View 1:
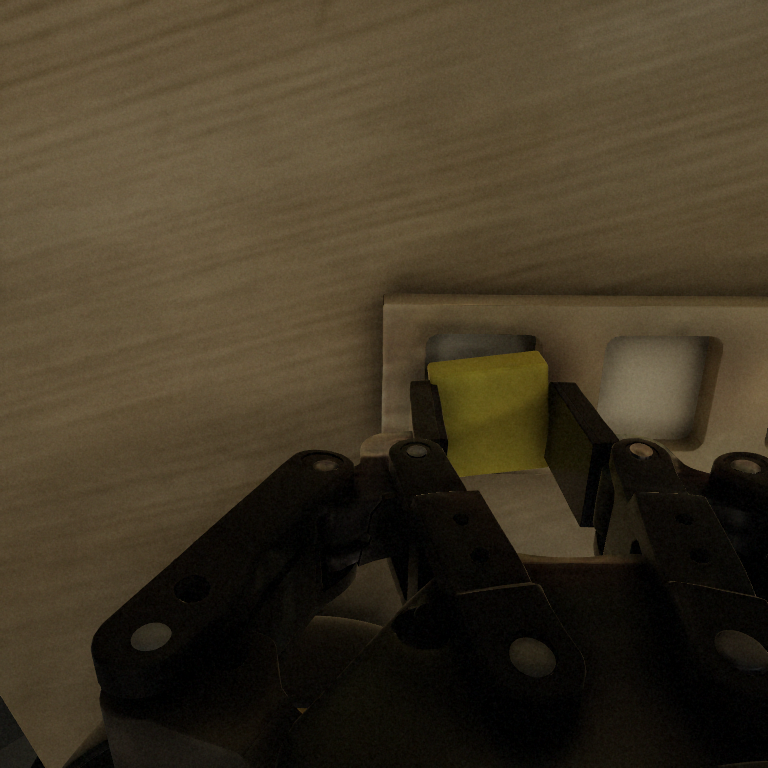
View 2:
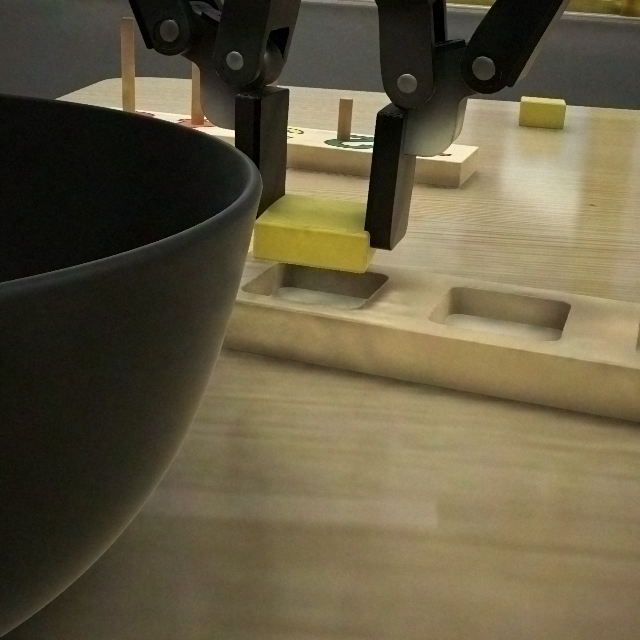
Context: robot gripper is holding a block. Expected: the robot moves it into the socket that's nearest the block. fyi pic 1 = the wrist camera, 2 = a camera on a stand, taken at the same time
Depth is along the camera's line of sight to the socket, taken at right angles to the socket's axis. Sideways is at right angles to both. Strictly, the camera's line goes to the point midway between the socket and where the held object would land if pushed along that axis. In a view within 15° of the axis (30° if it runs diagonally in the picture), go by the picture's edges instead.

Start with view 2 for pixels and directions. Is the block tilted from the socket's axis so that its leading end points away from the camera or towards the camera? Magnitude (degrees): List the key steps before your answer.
If it were straight, the block would be seen about 75° from end-on
It's seen about 72° from end-on
Its tail end leans 75 - 72 = 3° towards the camera, so its leading end points away from the camera
Answer: 3 deg away

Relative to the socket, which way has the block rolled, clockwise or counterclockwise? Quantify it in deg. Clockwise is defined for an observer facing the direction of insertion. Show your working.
Across its leading end, its midline runs from (265, 243) to (374, 257)
Matched to the socket, that would run from (268, 241) to (372, 259)
So it's rolled about 7° counterclockwise
Answer: 7 deg counterclockwise

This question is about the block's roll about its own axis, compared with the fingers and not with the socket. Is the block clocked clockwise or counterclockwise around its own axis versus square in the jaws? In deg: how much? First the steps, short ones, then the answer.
Across its leading end, its midline runs from (265, 243) to (374, 257)
Square in the fingers, that would run from (268, 241) to (372, 259)
So it's rolled about 7° counterclockwise
Answer: 7 deg counterclockwise
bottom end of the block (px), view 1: (485, 407)
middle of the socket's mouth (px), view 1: (480, 393)
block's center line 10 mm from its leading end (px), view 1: (491, 422)
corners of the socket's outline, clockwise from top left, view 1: (426, 333), (544, 335), (532, 450), (421, 448)
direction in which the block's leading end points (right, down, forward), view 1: [-0.02, -0.39, 0.92]
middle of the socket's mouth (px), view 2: (317, 282)
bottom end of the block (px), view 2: (319, 250)
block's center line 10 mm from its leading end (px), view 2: (322, 215)
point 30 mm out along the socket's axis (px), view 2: (324, 175)
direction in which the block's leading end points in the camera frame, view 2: [-0.07, 0.93, 0.37]
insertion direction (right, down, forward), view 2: [-0.06, 0.94, 0.32]
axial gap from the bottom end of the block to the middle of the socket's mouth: 9.4 mm
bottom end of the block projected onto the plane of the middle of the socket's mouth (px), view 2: (317, 282)
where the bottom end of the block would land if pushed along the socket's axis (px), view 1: (481, 394)

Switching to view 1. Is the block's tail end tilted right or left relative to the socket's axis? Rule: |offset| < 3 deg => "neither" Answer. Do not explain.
neither
